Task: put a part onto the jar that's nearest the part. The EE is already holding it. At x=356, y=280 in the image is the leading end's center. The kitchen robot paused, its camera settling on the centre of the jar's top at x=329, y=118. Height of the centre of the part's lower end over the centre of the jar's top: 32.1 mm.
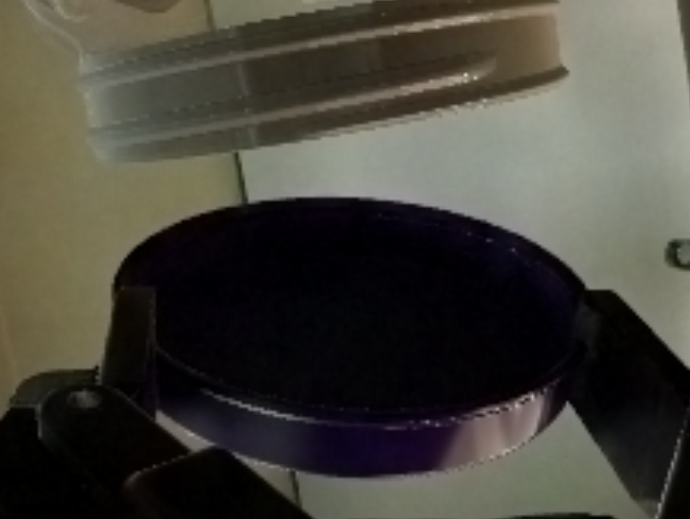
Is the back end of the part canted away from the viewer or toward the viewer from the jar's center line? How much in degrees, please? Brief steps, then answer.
Leading end at x=356, y=280
10 mm back along its center line: x=352, y=325
If it were straight, that would be at x=363, y=328
The difference has a component of 2.8 px away from the viewer
At about 1.51 px/mm, that's 2.8 / 1.51 = 1.9 mm
Its back end leans asin(1.9 / 10) = 11° that way, so its leading end points toward the viewer
So: away, 11 degrees

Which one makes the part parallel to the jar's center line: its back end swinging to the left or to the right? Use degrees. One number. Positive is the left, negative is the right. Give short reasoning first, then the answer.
Leading end at x=356, y=280
10 mm back along its center line: x=352, y=325
If it were straight, that would be at x=363, y=328
The difference has a component of 9.9 px to the left
At about 5.02 px/mm, that's 9.9 / 5.02 = 2.0 mm
Its back end leans asin(2.0 / 10) = 12° that way, so its leading end points to the right
So: -12
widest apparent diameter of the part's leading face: 485 px
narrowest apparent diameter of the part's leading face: 216 px
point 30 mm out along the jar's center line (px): x=354, y=275
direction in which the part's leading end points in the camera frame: [0.00, -0.92, -0.38]
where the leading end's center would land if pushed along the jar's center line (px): x=330, y=116
